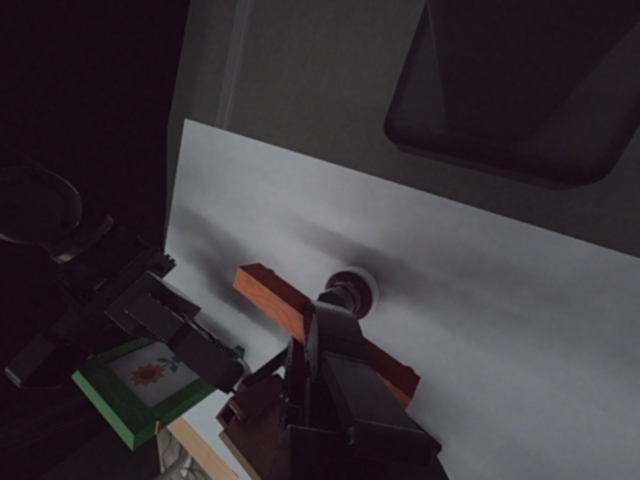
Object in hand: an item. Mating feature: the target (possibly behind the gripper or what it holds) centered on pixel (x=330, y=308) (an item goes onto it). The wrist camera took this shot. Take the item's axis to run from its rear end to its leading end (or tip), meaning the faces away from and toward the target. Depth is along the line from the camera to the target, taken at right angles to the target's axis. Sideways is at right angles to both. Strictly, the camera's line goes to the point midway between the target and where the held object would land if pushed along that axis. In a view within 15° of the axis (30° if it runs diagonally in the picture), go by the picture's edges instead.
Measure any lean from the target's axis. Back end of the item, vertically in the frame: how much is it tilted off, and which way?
4°, up
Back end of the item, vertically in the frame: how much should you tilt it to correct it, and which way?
4°, down
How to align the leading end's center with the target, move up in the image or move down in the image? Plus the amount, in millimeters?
up, 4.0 mm
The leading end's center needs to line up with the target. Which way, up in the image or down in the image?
up
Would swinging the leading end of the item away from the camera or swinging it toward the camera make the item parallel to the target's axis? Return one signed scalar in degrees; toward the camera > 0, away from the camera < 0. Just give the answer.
-3
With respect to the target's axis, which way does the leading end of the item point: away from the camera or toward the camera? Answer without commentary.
toward
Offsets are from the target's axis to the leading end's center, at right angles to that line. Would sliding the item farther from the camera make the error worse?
No
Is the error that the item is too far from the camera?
No
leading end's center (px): (331, 313)
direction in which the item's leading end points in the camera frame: [0.54, -0.07, 0.84]
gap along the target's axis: 6.1 mm
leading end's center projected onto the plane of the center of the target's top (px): (334, 311)
